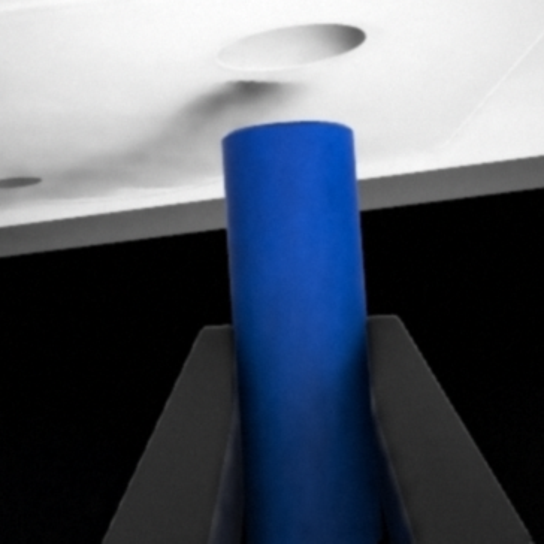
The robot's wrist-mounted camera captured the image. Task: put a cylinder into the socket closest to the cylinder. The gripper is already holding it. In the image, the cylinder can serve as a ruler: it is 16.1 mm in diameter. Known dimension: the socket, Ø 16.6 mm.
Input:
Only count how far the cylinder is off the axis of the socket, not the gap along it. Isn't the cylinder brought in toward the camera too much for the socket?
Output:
No
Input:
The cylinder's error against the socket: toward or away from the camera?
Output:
Away
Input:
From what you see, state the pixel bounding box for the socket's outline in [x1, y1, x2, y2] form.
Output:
[217, 24, 365, 71]
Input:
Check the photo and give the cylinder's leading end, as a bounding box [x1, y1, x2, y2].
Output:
[221, 120, 352, 144]
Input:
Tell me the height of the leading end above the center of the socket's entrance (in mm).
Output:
7.1
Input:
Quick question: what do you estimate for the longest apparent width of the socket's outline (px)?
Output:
149
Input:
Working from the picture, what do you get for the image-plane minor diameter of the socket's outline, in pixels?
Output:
41
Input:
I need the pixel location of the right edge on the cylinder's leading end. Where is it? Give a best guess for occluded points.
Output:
[353, 128]
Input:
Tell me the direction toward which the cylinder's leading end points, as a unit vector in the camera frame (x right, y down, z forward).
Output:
[-0.06, -1.00, 0.07]
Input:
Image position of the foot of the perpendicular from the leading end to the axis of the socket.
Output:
[299, 110]
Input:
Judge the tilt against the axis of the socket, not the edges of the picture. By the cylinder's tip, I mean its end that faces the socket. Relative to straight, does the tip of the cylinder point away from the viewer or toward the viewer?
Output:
toward
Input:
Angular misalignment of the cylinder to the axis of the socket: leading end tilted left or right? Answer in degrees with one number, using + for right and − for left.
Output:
4
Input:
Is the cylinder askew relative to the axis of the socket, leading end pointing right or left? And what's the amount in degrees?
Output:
4° right
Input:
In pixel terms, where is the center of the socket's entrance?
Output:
[291, 49]
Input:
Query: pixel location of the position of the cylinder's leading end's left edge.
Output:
[221, 137]
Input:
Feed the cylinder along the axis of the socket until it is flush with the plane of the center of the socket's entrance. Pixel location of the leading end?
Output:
[279, 76]
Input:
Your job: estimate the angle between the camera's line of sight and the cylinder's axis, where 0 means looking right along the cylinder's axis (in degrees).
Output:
80
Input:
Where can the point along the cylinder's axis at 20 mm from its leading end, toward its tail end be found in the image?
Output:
[298, 296]
